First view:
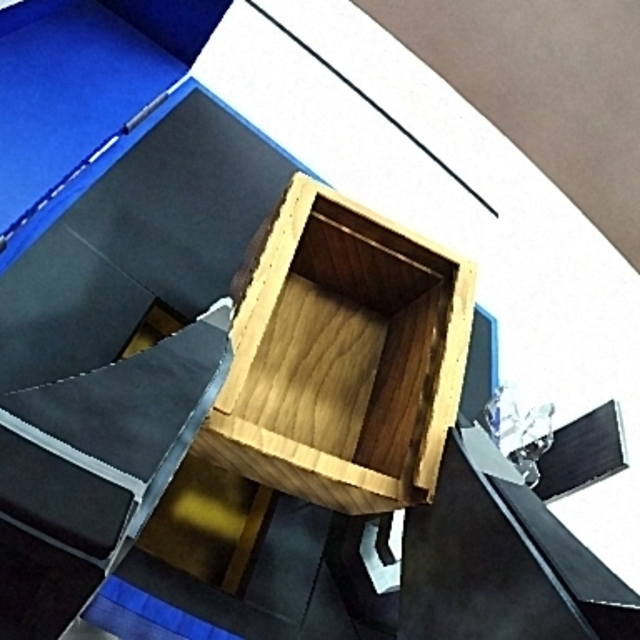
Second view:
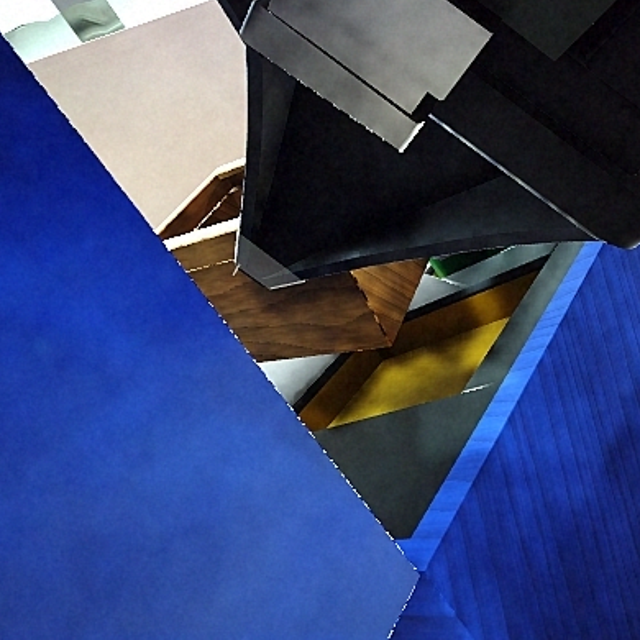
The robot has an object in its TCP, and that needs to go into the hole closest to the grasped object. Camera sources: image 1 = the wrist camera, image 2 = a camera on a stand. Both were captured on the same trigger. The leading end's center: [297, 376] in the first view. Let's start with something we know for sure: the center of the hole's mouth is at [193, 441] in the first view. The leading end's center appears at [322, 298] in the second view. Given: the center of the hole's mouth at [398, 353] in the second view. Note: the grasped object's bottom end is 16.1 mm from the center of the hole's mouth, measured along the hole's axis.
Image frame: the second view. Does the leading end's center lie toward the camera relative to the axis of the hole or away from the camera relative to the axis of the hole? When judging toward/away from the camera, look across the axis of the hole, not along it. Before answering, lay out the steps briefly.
The second view: leading end at [322, 298], hole at [398, 353]
The first view: leading end at [297, 376], hole at [193, 441]
Let g be the gap along the axis, d the offset away from the second view's camera, and s the offset to the right in the second view
s ≈ -7.1 mm
In the second view it looks 21.6 mm out along the axis: 0.96 g + 0.28 d + 0.01 s = 21.6
In the first view it looks 28.2 mm out along the axis: 0.54 g + 0.8 d - 0.25 s = 28.2
Solving: g = 16.1 mm, d = 22.2 mm
Final answer: Away

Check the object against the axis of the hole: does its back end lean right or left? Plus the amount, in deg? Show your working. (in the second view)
Leading end at [322, 298]
10 mm back along its center line: [304, 266]
If it were straight, that would be at [299, 265]
The difference has a component of 3.7 px right
At about 4.08 px/mm, that's 3.7 / 4.08 = 0.9 mm
Its back end leans asin(0.9 / 10) = 5° that way, so its leading end points left
Final answer: Right, 5 degrees

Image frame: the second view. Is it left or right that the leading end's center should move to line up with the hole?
Right

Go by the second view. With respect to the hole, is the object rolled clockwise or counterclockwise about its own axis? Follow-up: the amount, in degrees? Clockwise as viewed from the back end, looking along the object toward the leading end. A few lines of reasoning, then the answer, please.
Across its leading end, its midline runs from [242, 313] to [421, 280]
Matched to the hole, that would run from [246, 307] to [418, 287]
So it's rolled about 6° counterclockwise
Final answer: Counterclockwise, 6 degrees

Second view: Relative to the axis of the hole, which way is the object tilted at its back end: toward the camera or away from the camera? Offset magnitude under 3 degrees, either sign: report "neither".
Toward
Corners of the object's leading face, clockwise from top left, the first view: [248, 244], [403, 319], [350, 515], [160, 440]
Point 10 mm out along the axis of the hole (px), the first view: [215, 428]
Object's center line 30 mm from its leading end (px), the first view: [355, 336]
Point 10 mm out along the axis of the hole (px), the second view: [372, 316]
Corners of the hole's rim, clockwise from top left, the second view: [362, 330], [550, 253], [460, 392], [256, 445]
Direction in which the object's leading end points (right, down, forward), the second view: [0.47, 0.77, 0.43]
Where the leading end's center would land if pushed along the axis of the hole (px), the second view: [358, 350]
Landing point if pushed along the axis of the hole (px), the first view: [259, 401]

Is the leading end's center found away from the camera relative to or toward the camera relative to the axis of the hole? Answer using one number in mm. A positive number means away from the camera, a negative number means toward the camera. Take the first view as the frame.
23.2

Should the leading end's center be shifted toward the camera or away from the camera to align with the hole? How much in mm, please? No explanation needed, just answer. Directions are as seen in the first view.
Toward, 23.2 mm
